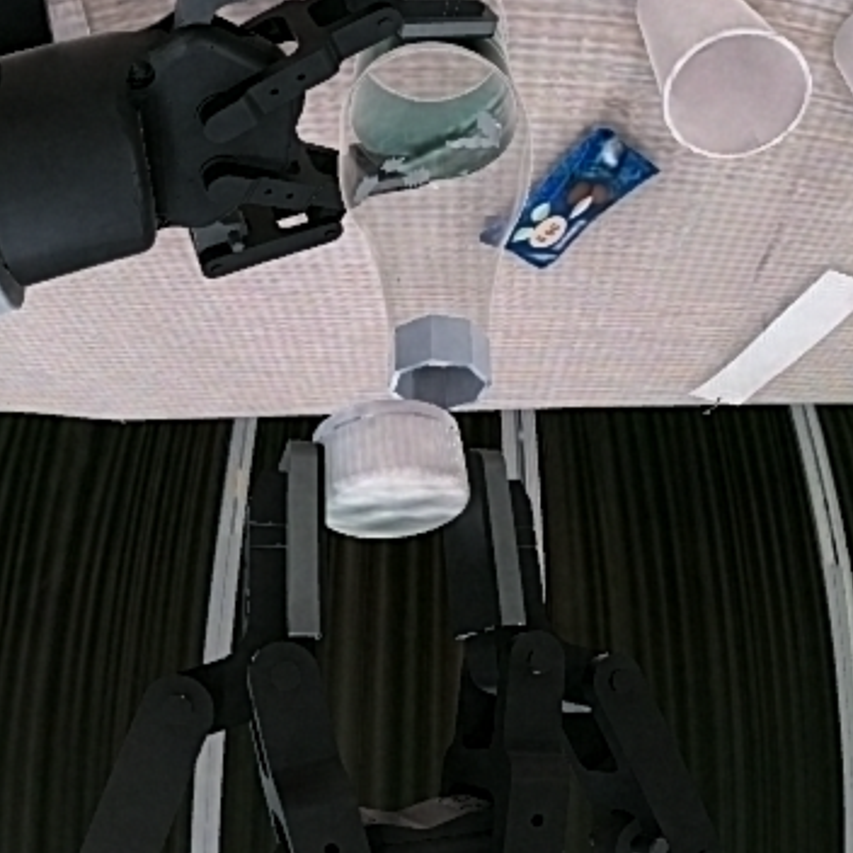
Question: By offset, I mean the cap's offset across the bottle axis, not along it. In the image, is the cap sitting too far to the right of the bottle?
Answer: No
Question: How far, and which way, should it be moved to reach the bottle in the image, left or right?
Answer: 12.2 mm right
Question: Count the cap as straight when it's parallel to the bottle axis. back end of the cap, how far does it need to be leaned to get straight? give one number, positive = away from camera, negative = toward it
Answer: +4°
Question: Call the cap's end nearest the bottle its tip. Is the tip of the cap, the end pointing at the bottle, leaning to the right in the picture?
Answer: No
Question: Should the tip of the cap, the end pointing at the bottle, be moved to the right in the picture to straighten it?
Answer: Yes
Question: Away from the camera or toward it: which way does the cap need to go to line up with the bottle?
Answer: away
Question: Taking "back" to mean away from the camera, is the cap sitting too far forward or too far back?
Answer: too far forward
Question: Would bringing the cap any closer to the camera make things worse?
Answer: Yes
